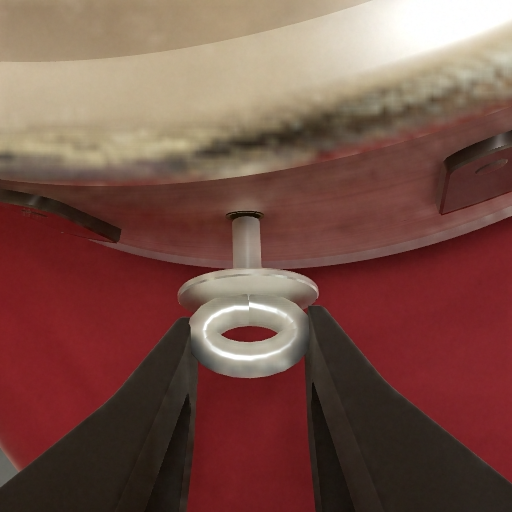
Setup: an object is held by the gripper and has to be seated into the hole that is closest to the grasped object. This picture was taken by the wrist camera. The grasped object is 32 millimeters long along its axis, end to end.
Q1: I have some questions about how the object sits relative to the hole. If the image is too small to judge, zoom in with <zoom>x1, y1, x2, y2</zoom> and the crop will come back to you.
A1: <zoom>160, 180, 390, 410</zoom>
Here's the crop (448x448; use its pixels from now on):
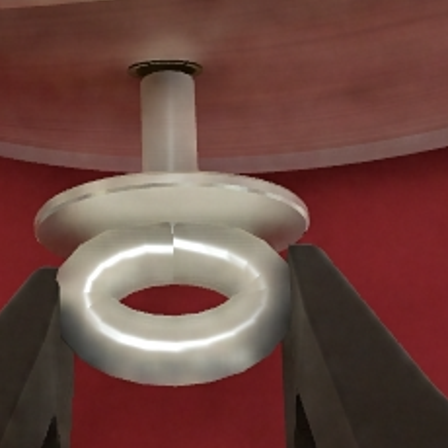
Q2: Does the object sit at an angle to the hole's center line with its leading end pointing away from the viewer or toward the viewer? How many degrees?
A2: away, 13 degrees
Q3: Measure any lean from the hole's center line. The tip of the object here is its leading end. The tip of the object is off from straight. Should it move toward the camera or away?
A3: toward
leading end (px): (167, 82)
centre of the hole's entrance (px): (165, 72)
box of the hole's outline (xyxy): [135, 65, 195, 79]
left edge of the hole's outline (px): (135, 73)
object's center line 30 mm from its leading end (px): (176, 367)
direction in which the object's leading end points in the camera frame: [-0.04, -0.92, 0.38]
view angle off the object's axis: 64 degrees
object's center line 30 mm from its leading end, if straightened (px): (173, 374)
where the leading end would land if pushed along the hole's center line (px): (167, 72)
